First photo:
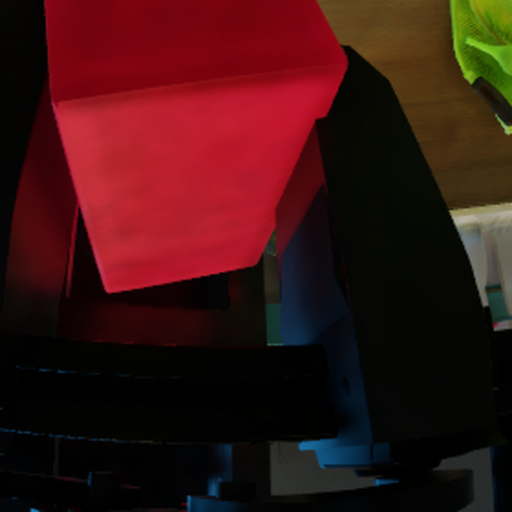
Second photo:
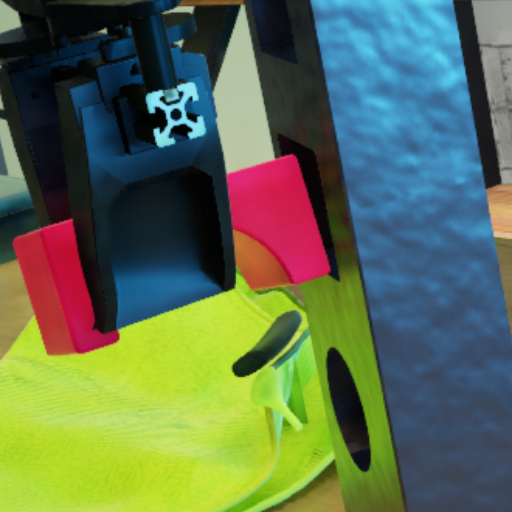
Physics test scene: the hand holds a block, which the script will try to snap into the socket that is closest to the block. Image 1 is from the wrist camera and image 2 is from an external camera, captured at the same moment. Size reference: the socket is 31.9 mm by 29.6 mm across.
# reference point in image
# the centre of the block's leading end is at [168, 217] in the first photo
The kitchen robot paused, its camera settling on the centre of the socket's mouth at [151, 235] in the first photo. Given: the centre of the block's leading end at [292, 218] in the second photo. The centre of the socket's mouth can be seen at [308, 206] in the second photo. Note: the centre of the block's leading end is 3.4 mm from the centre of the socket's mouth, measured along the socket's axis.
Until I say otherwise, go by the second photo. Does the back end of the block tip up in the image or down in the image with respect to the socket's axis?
down
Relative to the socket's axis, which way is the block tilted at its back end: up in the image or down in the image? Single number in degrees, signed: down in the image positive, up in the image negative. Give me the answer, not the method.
3
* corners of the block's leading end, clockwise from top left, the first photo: [86, 171], [223, 149], [258, 266], [106, 295]
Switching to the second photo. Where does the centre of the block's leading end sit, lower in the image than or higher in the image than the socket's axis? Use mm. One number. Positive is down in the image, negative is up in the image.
1.8
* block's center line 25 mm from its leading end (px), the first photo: [171, 151]
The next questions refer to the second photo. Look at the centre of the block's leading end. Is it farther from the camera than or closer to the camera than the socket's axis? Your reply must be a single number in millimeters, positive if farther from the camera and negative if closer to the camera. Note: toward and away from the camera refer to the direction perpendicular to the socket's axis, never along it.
3.4
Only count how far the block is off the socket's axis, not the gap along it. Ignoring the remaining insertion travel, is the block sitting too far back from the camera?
Yes.
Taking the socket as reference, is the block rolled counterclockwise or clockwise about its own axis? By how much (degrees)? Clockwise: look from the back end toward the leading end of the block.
13° counterclockwise
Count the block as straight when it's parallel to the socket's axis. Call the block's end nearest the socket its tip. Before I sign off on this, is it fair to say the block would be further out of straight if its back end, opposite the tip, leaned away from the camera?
No
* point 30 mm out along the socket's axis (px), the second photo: [178, 238]
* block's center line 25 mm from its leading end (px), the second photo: [189, 250]
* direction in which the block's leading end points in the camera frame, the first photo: [-0.05, 0.54, 0.84]
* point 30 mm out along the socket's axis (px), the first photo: [176, 162]
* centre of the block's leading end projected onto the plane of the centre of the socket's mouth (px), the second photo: [306, 214]
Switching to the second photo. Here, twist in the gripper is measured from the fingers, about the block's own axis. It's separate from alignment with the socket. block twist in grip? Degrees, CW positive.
-13°
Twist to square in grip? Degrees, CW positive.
+13°
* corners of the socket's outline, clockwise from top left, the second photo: [276, 132], [315, 151], [340, 283], [301, 255]
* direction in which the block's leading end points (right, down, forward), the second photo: [0.88, -0.27, 0.39]
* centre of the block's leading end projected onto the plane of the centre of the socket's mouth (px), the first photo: [166, 224]
